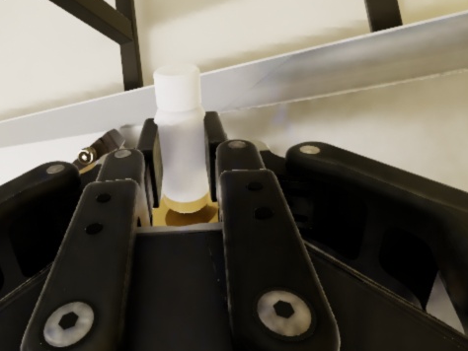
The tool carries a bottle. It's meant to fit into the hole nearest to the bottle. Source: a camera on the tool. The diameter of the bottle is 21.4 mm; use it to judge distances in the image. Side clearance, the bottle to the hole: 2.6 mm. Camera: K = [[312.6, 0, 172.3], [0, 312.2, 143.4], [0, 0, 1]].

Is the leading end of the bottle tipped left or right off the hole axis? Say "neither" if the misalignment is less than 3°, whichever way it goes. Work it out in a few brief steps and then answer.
Leading end at (186, 200)
50 mm back along its center line: (178, 101)
If it were straight, that would be at (148, 105)
The difference has a component of 29.3 px right
At about 2.48 px/mm, that's 29.3 / 2.48 = 11.8 mm
Its back end leans asin(11.8 / 50) = 14° that way, so its leading end points left
=> Left
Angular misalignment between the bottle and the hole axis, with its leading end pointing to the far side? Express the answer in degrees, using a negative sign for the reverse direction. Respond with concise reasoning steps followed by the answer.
If it were straight, the bottle would be seen about 56° from end-on
It's seen about 50° from end-on
Its back end leans 56 - 50 = 6° to the near side, so its leading end points to the far side
=> 6
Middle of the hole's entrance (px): (191, 211)
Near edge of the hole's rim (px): (198, 228)
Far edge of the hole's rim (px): (185, 197)
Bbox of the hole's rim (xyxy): [164, 194, 218, 231]
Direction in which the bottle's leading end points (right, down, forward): [0.09, 0.87, 0.49]
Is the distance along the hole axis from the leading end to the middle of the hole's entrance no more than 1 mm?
No
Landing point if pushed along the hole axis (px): (191, 211)
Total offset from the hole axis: 0.2 mm
